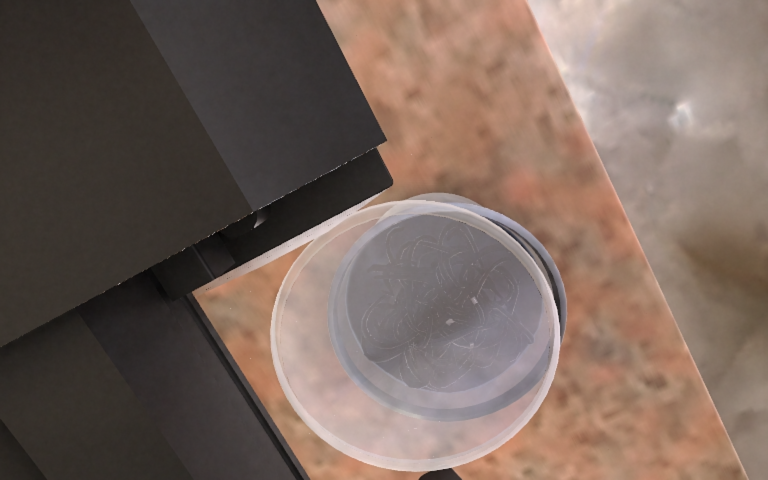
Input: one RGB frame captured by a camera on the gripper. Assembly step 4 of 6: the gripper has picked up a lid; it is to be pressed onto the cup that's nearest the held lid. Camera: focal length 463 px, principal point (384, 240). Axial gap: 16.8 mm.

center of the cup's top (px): (445, 321)
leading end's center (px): (412, 338)
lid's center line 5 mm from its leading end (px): (413, 345)
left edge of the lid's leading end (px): (276, 348)
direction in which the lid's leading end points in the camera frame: [0.05, -0.22, 0.97]
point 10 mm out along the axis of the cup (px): (447, 335)
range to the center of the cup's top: 15.6 cm
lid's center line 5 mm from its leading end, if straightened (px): (412, 346)
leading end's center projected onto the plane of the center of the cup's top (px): (412, 313)
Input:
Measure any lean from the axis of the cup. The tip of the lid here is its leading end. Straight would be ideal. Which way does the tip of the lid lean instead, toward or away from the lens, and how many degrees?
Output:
Away from the lens, 3°
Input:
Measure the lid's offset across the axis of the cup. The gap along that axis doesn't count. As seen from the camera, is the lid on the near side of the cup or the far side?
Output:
near
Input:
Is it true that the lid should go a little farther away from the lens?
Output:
Yes
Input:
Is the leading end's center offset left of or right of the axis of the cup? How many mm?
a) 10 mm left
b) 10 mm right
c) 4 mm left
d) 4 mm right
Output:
a
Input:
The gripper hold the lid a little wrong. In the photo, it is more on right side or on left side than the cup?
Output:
Left side
